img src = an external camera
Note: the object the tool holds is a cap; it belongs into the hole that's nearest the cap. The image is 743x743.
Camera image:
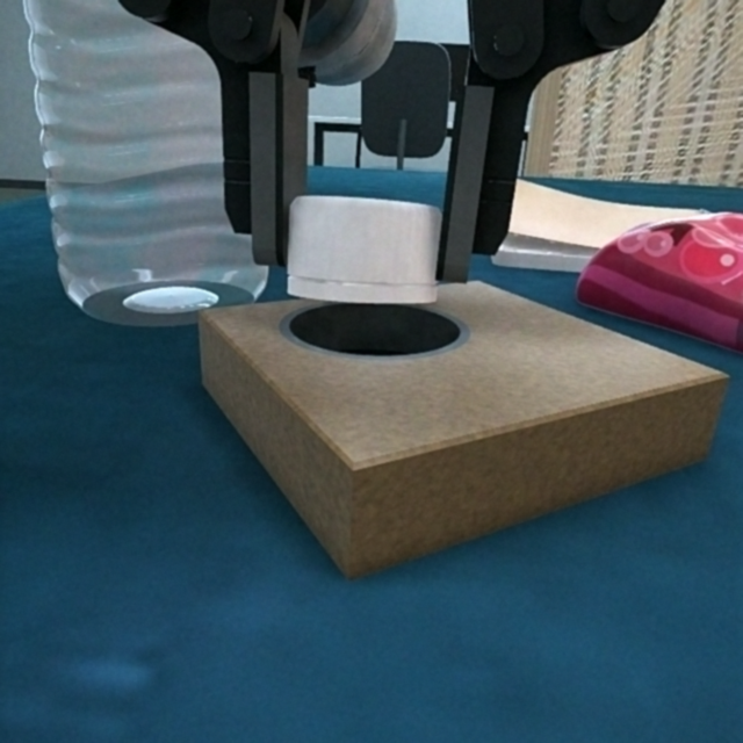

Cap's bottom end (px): (361, 298)
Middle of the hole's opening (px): (374, 326)
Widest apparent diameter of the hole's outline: 171 px
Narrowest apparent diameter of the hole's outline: 53 px
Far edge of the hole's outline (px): (375, 302)
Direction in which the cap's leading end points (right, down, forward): [-0.08, 0.98, 0.21]
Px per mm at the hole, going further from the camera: 1.4
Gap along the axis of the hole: 5.9 mm
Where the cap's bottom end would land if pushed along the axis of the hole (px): (360, 324)

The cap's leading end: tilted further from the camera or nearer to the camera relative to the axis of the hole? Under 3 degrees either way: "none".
Nearer

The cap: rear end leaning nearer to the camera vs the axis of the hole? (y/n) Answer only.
No

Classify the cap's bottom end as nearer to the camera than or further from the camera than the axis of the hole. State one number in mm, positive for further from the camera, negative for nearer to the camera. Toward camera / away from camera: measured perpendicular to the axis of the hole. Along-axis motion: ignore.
0.7

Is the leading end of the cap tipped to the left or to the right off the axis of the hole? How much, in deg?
Left, 2 degrees

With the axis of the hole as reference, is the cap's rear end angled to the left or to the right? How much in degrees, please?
Right, 2 degrees
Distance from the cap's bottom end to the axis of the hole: 3.3 mm
